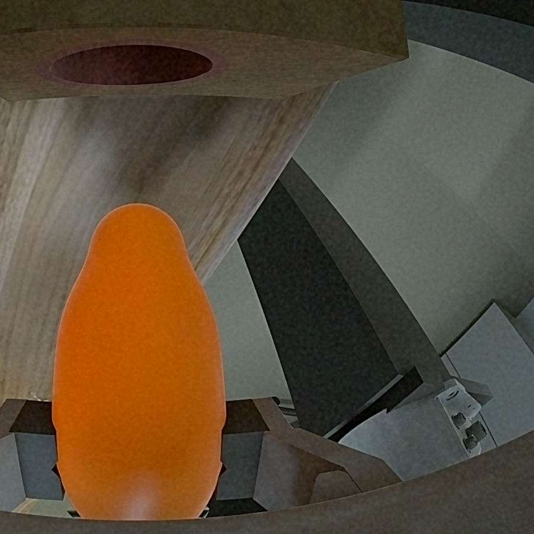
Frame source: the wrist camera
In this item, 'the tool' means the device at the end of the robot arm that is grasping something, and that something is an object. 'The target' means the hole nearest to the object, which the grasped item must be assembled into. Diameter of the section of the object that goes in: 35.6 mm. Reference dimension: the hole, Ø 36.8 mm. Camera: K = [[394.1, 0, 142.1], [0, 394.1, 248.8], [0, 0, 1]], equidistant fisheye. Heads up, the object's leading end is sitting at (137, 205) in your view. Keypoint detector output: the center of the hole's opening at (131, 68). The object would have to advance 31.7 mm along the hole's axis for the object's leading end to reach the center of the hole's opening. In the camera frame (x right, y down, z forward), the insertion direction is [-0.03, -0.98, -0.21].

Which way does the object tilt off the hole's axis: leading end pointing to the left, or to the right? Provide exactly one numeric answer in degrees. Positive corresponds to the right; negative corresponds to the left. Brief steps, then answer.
Leading end at (137, 205)
50 mm back along its center line: (139, 429)
If it were straight, that would be at (142, 396)
The difference has a component of 4.5 px to the left
At about 4.15 px/mm, that's 4.5 / 4.15 = 1.1 mm
Its tail end leans asin(1.1 / 50) = 1° that way, so its leading end points to the right
So: 1

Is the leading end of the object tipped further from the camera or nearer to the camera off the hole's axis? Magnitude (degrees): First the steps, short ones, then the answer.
If it were straight, the object would be seen about 96° from end-on
It's seen about 73° from end-on
Its tail end leans 96 - 73 = 23° nearer to the camera, so its leading end points further from the camera
So: Further, 23°
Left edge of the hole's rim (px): (51, 73)
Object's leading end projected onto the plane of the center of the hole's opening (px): (133, 68)
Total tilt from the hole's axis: 23°
